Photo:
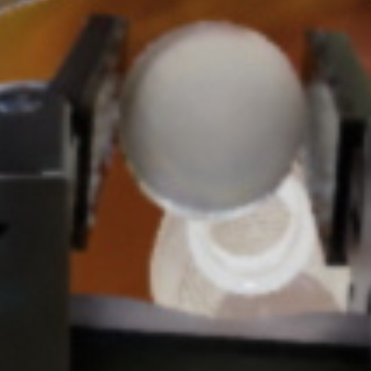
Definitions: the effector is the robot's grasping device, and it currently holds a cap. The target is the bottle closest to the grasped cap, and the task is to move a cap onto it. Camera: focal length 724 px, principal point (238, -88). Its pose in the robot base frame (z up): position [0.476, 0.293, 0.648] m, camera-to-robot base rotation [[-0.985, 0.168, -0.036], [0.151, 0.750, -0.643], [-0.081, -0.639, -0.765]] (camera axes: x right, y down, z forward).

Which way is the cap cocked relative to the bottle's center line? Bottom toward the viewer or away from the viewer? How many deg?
away, 15°

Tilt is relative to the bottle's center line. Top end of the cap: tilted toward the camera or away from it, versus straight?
Toward

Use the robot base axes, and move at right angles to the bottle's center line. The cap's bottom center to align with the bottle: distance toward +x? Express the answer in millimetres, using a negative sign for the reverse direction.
-2.8

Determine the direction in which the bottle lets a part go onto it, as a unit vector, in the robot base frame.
[0.00, 0.00, -1.00]

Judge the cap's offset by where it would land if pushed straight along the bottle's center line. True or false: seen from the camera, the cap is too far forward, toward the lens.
True

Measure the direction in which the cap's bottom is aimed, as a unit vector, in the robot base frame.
[0.09, -0.24, -0.97]

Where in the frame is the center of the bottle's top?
(246, 206)

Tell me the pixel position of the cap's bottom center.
(210, 128)

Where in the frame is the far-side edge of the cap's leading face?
(192, 44)

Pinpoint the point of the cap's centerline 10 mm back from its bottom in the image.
(211, 116)

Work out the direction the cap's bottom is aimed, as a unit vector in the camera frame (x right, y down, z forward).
[-0.05, 0.45, 0.89]

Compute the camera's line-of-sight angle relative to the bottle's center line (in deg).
18°

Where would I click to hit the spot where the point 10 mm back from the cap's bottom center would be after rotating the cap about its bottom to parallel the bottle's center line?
(204, 103)

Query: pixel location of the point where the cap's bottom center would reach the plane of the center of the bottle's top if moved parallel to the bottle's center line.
(238, 230)

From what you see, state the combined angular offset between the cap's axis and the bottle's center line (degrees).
15°
